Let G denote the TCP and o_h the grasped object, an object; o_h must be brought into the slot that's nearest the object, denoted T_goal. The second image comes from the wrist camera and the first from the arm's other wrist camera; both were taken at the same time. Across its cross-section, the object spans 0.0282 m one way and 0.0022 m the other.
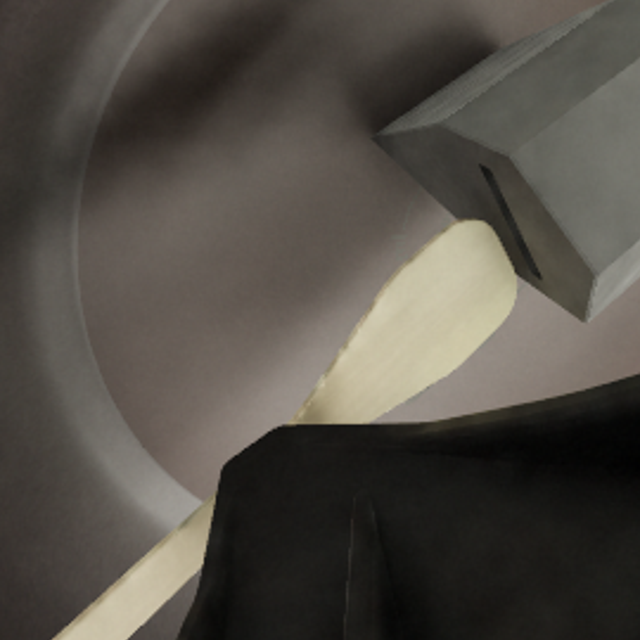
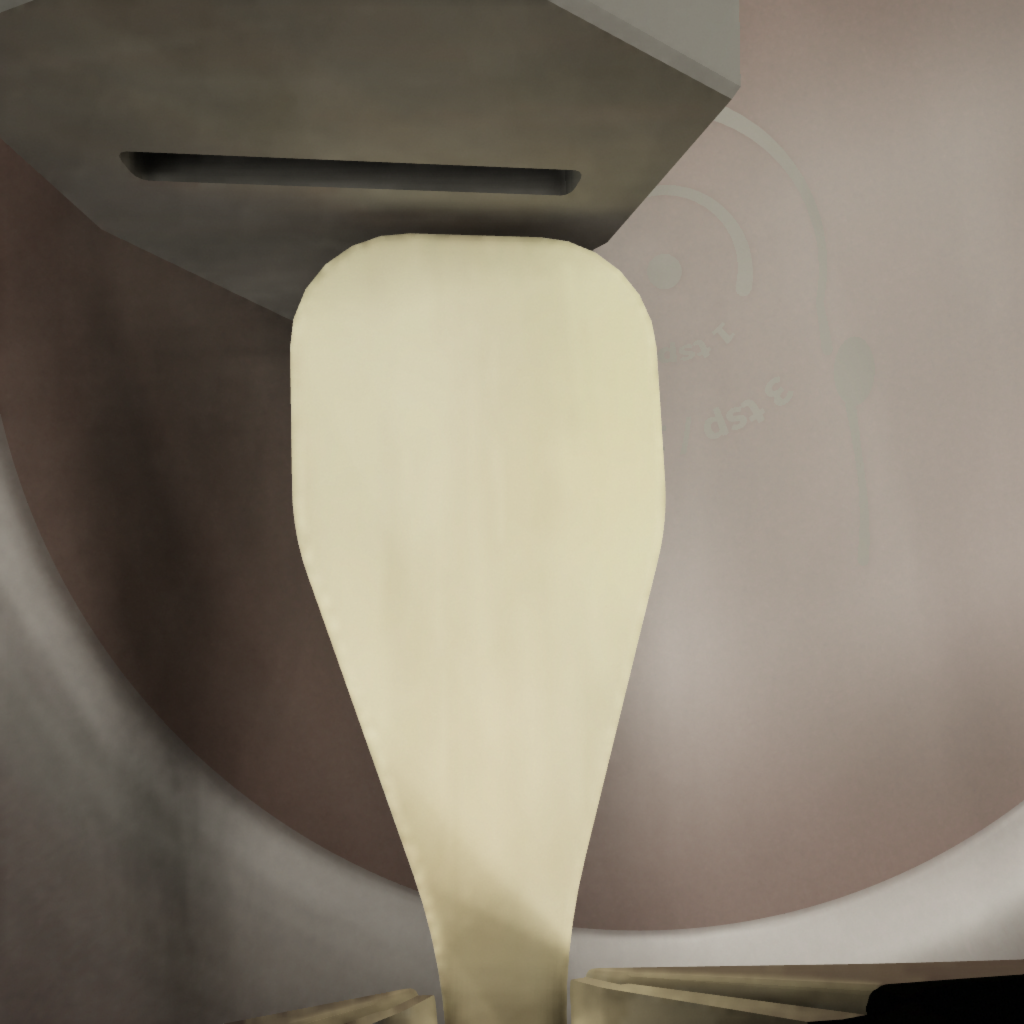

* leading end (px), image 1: (503, 250)
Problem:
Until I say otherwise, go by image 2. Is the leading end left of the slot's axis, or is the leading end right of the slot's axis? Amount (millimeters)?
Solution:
right, 8.0 mm
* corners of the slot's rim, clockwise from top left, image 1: (477, 162), (490, 168), (544, 282), (531, 273)
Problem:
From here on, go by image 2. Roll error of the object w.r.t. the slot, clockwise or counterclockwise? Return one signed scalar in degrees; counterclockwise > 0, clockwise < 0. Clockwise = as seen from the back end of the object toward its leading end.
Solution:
1
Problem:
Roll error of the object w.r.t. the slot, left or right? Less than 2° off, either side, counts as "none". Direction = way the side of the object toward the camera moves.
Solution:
none
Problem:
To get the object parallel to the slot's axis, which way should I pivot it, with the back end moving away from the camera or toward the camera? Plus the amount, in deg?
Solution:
away, 7°
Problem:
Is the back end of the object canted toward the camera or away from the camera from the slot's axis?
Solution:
toward
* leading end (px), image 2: (475, 238)
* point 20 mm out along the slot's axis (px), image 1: (433, 287)
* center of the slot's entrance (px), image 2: (362, 175)
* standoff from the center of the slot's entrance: 2.2 mm
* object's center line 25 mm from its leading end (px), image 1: (417, 331)
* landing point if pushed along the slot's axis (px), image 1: (511, 244)
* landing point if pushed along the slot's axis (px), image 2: (474, 210)
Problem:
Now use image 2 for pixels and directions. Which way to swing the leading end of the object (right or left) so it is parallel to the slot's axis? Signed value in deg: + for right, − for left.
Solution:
0
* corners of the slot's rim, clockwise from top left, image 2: (113, 150), (585, 170), (570, 195), (137, 180)
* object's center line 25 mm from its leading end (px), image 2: (487, 557)
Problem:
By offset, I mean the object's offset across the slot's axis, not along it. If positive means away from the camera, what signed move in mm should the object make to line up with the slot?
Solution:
-6.2 mm
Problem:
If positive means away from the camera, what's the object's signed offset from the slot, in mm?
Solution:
+6.2 mm
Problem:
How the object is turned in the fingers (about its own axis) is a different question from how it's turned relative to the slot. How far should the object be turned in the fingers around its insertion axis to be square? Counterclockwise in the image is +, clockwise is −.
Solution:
6°
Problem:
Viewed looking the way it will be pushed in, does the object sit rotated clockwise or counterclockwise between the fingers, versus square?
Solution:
clockwise
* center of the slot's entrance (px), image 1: (512, 225)
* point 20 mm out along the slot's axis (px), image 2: (373, 466)
